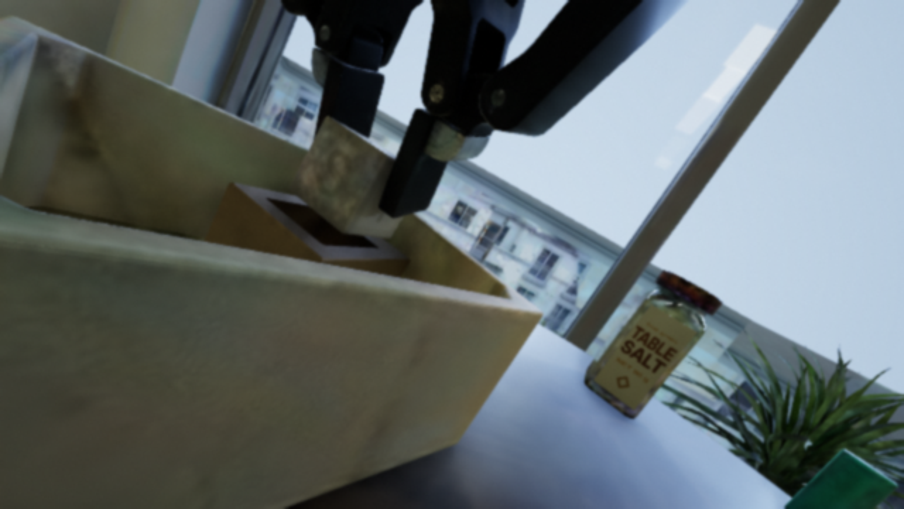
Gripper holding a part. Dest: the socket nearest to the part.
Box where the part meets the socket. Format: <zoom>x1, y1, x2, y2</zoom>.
<zoom>170, 40, 430, 300</zoom>
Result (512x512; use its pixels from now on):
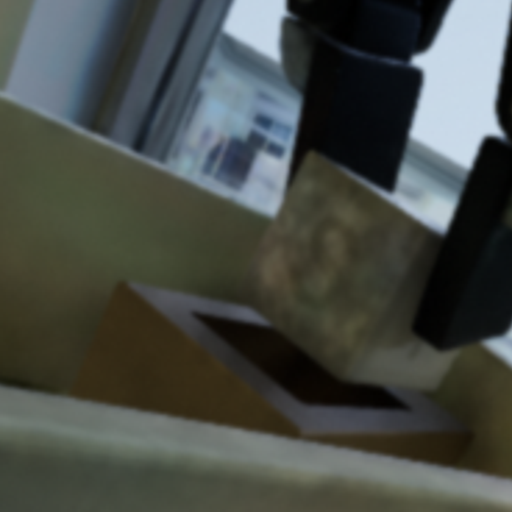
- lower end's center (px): (340, 348)
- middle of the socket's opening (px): (309, 364)
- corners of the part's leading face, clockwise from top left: (231, 295), (340, 321), (435, 394), (340, 383)
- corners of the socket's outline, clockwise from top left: (187, 310), (313, 334), (414, 410), (302, 404)
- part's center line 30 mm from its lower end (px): (415, 212)
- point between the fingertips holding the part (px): (391, 290)
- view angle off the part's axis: 76°
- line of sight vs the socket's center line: 73°
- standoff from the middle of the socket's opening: 5 mm
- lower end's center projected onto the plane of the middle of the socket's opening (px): (328, 371)
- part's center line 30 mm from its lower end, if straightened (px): (411, 210)
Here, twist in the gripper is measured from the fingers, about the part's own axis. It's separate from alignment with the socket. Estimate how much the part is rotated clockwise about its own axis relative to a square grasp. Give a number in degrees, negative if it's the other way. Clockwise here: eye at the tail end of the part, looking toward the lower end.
0
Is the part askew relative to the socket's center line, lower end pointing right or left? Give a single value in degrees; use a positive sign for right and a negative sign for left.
-2
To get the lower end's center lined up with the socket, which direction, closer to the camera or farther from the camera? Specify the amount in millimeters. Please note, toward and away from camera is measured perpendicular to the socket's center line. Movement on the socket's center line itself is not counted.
closer, 2 mm
